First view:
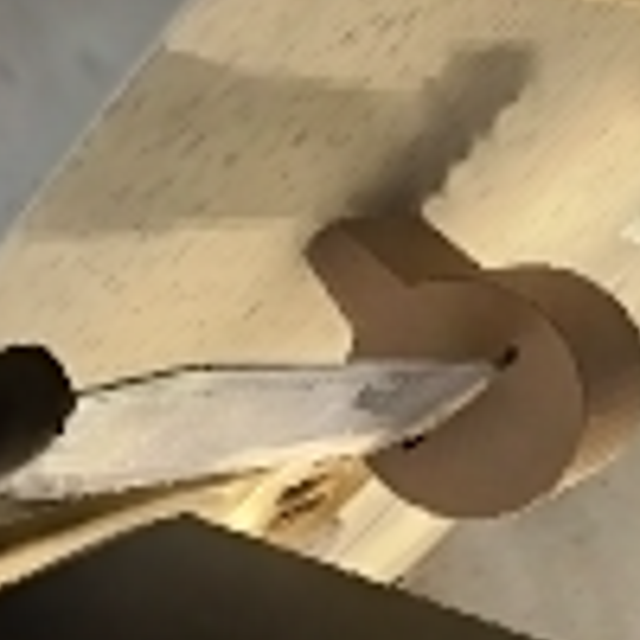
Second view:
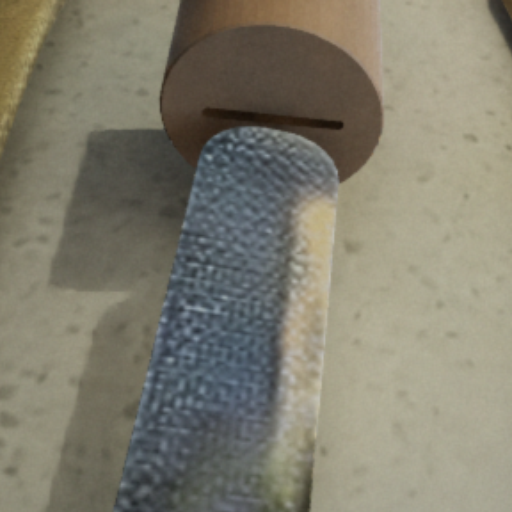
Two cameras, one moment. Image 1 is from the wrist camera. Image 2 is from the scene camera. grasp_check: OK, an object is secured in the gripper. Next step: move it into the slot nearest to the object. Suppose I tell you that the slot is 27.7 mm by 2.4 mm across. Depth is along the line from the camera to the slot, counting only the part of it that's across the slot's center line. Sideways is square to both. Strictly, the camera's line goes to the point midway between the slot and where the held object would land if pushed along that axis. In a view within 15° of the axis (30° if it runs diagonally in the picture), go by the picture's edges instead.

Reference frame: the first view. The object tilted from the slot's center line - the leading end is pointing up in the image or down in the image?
down
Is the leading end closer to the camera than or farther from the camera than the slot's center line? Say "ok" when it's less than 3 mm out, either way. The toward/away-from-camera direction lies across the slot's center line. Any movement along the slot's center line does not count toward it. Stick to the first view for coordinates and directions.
ok
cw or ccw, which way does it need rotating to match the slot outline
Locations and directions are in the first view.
ccw
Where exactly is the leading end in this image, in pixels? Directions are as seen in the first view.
x=450, y=402
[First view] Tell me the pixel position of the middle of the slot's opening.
x=458, y=399
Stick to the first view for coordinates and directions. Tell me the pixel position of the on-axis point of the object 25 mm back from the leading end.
x=398, y=412
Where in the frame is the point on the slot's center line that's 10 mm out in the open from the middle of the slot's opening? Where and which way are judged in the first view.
x=439, y=406
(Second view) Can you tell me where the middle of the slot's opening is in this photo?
x=273, y=119
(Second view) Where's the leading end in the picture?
x=273, y=130
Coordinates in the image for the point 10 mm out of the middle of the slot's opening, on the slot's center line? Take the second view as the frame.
x=270, y=153
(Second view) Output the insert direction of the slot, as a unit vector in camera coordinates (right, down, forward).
[-0.04, -0.76, 0.65]
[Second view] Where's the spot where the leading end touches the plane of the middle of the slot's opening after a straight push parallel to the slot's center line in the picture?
x=274, y=119
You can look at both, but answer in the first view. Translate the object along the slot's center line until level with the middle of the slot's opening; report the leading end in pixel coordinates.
x=456, y=400
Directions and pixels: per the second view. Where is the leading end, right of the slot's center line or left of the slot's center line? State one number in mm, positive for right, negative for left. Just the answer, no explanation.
0.3
